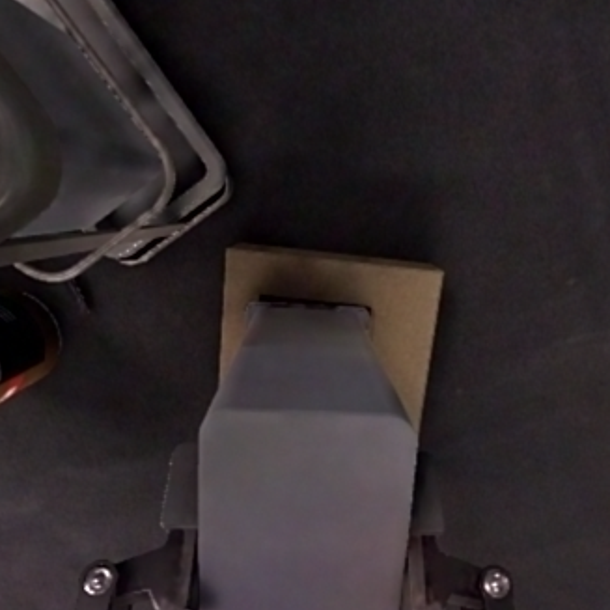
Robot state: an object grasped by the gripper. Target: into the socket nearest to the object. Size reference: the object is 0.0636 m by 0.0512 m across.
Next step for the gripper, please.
Swing the object's rear end 3 degrees left and 2 degrees away from the camera, pivoting on its leading end. Turn it 2 degrees clockwise, as seen from its rear end. Then slide it straight in.
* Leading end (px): (304, 378)
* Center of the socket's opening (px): (306, 374)
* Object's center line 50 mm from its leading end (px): (304, 421)
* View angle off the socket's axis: 18 degrees
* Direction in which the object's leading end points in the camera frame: [-0.08, -0.22, 0.97]

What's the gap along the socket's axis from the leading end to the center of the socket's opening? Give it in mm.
Hard to tell from this far: roughly 0 to 9 mm. A closer look would help.
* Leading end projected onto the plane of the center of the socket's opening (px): (305, 375)
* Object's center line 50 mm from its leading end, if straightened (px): (295, 425)
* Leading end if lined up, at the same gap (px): (305, 377)
